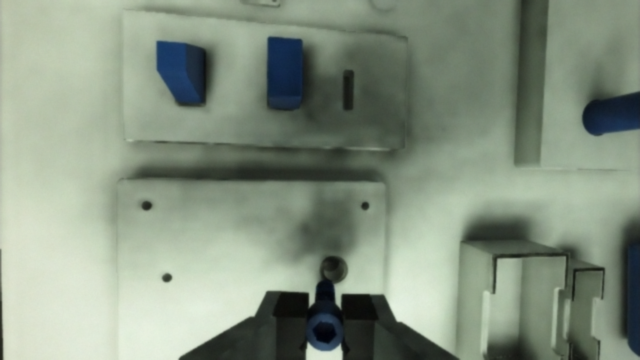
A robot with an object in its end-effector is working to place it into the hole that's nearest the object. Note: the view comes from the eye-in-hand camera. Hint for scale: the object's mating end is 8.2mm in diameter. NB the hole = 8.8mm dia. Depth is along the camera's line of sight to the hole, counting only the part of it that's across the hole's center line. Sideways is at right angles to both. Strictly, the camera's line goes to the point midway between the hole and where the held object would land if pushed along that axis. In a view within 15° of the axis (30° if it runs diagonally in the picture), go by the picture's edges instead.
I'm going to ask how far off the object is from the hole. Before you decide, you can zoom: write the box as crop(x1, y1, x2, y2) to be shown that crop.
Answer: crop(280, 220, 380, 320)
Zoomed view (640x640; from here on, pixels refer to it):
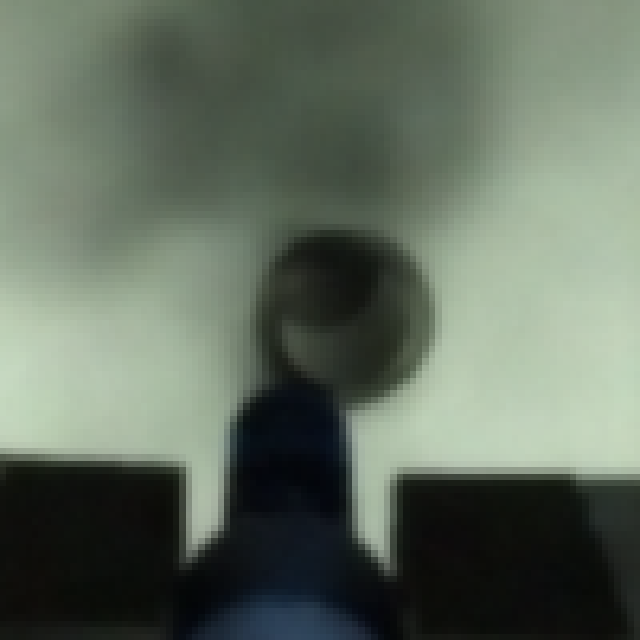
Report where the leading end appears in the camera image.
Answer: [289, 439]
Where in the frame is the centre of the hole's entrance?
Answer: [346, 325]
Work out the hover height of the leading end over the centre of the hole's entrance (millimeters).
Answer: 2.2
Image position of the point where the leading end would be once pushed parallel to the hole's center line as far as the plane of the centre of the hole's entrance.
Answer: [284, 423]
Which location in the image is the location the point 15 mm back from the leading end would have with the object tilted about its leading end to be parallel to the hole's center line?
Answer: [328, 565]
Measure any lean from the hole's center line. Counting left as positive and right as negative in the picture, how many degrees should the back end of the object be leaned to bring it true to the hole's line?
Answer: -9°
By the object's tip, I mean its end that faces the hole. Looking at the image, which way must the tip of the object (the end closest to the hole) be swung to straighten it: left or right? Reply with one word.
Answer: left
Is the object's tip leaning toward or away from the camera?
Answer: It's leaning away from the camera.
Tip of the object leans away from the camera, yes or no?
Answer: Yes
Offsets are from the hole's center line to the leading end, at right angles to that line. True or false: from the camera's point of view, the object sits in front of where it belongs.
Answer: False
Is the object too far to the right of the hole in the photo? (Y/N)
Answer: N
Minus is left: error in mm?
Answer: -6.4 mm
